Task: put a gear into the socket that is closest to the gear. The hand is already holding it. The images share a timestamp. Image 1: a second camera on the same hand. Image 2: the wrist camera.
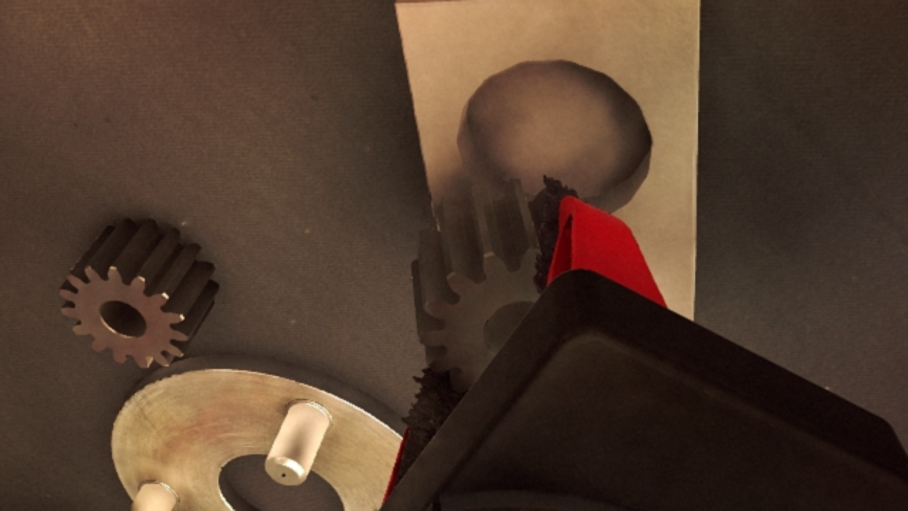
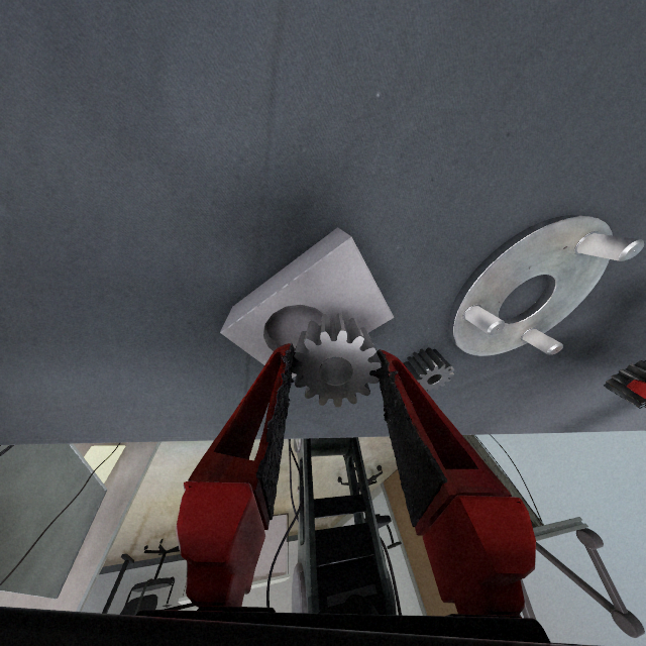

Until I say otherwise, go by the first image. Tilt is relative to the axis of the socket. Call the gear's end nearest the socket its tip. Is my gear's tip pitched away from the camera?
Yes.
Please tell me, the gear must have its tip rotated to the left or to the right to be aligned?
To the right.
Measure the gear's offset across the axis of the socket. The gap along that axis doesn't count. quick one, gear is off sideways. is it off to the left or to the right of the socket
to the left
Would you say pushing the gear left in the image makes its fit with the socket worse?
Yes
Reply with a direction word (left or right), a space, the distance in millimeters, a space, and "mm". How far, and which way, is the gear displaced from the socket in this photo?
left 4.1 mm
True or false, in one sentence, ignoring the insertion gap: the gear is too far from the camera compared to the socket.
True, it is too far from the camera.
